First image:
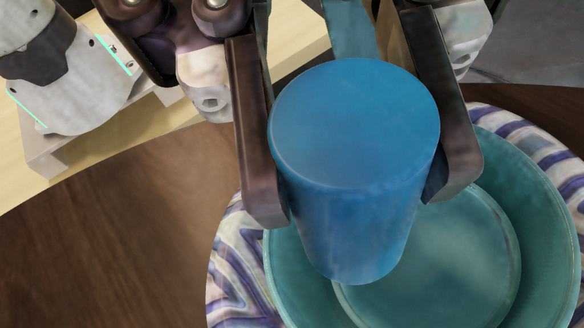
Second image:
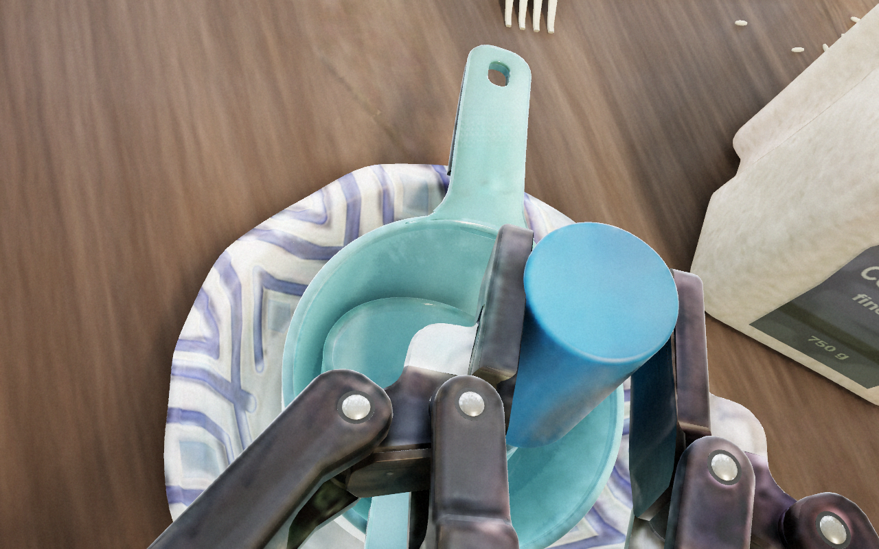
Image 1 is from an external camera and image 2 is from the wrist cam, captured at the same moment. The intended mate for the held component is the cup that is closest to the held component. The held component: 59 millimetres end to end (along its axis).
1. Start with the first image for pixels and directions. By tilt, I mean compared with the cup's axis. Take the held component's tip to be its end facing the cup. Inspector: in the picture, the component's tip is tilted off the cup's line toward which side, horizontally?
Left
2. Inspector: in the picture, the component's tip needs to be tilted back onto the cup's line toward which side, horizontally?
Right
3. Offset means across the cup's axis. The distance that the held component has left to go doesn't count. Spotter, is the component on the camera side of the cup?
Yes
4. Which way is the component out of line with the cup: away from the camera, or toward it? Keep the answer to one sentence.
It is out of line toward the camera.
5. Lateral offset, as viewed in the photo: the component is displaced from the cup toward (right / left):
Left
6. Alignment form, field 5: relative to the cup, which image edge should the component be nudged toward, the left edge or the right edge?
Right edge
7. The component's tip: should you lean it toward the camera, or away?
toward
